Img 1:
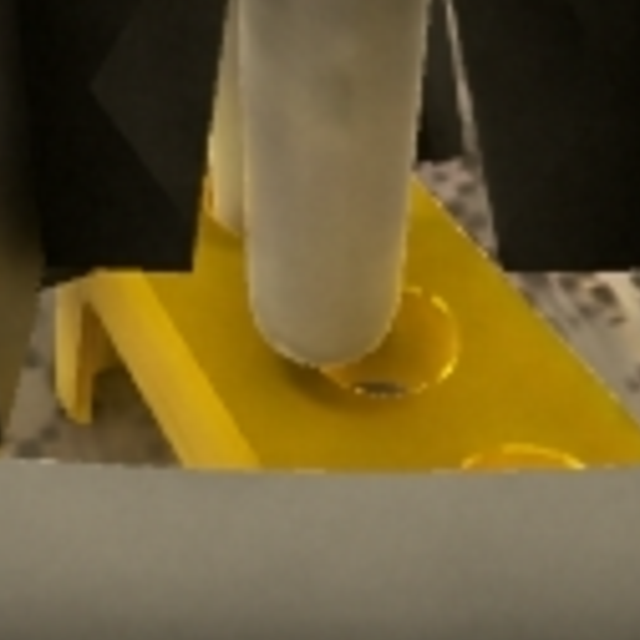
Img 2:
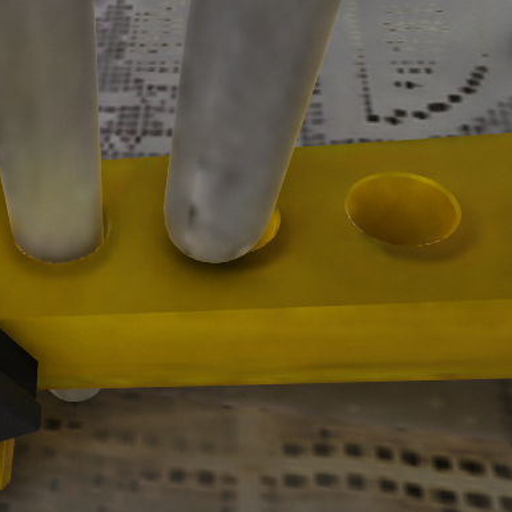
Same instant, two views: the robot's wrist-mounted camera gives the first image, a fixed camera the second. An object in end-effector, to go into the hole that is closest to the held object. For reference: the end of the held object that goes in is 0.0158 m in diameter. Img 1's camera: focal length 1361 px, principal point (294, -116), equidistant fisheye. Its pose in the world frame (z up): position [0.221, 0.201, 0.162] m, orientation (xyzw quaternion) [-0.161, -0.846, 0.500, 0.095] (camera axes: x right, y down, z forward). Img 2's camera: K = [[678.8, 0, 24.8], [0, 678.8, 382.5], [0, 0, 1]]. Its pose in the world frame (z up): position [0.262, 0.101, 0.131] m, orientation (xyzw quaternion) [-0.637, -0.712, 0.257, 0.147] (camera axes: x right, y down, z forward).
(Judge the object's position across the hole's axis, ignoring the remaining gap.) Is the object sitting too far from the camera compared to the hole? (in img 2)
No
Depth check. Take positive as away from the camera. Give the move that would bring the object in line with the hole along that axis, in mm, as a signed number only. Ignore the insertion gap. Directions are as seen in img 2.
+6.3
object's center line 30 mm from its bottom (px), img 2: (250, 59)
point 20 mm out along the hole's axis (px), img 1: (392, 202)
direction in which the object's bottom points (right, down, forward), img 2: [0.07, 0.54, 0.84]
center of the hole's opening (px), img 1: (384, 336)
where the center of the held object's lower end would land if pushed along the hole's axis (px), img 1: (323, 335)
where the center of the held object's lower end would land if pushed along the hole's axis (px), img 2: (209, 243)
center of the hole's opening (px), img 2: (226, 217)
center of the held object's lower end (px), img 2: (210, 237)
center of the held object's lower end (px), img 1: (323, 327)
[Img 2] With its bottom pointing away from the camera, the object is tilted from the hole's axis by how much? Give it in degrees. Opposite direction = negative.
0
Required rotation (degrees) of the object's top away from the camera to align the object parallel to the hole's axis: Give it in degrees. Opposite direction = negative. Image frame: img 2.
0
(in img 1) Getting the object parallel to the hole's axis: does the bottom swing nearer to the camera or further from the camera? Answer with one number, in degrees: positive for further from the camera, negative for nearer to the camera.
-3
